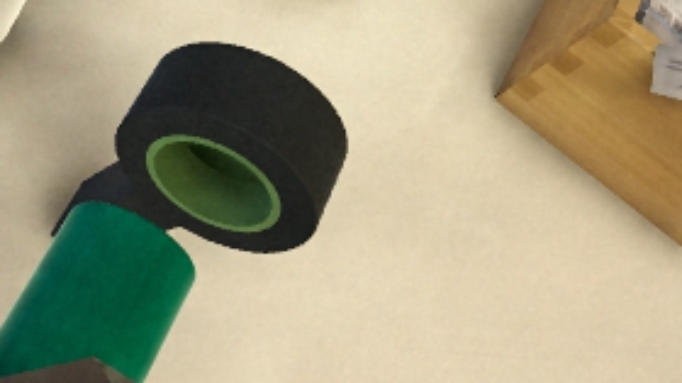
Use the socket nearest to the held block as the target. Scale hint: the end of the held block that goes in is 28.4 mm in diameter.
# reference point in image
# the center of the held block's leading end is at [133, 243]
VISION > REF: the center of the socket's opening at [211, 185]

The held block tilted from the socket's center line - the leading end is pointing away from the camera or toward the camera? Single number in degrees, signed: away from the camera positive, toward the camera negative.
-3

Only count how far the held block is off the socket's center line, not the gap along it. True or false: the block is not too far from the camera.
True

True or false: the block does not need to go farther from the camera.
False

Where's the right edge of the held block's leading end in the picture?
[196, 278]

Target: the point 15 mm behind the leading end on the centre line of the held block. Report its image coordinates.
[98, 307]

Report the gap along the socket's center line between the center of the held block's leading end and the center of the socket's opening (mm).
27.9 mm

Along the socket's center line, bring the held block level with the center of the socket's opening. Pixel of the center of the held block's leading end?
[190, 141]
